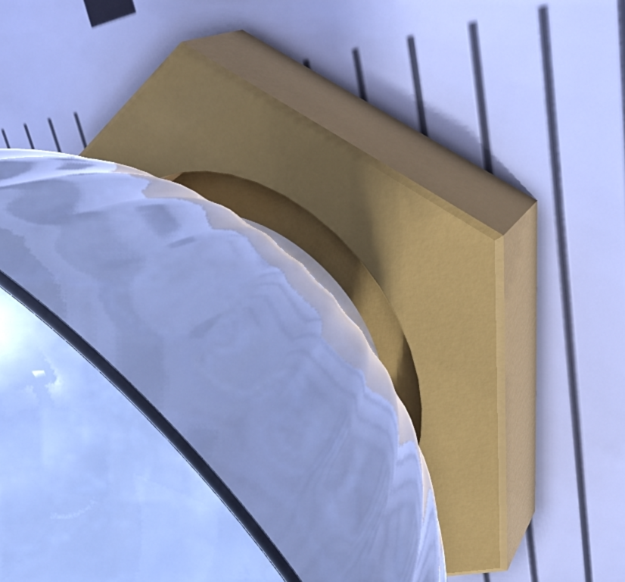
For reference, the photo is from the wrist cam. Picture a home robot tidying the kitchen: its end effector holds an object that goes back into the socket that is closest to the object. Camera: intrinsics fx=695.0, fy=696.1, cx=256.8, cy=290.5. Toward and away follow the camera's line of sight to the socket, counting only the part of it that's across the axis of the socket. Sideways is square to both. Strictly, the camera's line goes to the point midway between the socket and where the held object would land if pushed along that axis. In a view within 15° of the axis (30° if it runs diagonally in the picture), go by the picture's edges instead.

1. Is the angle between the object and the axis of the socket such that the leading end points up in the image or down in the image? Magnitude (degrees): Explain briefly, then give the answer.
Leading end at (254, 341)
50 mm back along its center line: (56, 534)
If it were straight, that would be at (47, 499)
The difference has a component of 33.8 px down in the image
At about 7.07 px/mm, that's 33.8 / 7.07 = 4.8 mm
Its back end leans asin(4.8 / 50) = 6° that way, so its leading end points up in the image
Answer: Up, 6°
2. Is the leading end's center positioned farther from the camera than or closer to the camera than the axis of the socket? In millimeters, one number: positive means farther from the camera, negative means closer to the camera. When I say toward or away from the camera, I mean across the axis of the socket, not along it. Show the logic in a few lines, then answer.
Leading end at (254, 341), socket at (236, 363)
Gap along the axis ≈ 6.2 mm
Pushed straight in, it lands at (272, 327)
Its miss has a component of 50.8 px closer to the camera
Scale that way ≈ 3.35 px/mm
Offset = 50.8 / 3.35 = 15.2 mm
Answer: -15.2
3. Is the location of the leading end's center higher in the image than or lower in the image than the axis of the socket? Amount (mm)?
Higher, 1.3 mm
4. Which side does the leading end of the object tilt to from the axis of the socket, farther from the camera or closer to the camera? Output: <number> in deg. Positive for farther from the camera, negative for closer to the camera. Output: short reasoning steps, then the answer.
If it were straight, the object would be seen about 46° from end-on
It's seen about 53° from end-on
Its back end leans 53 - 46 = 7° farther from the camera, so its leading end points closer to the camera
Answer: -7
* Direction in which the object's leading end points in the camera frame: [0.57, -0.51, 0.64]
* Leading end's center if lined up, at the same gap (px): (218, 377)
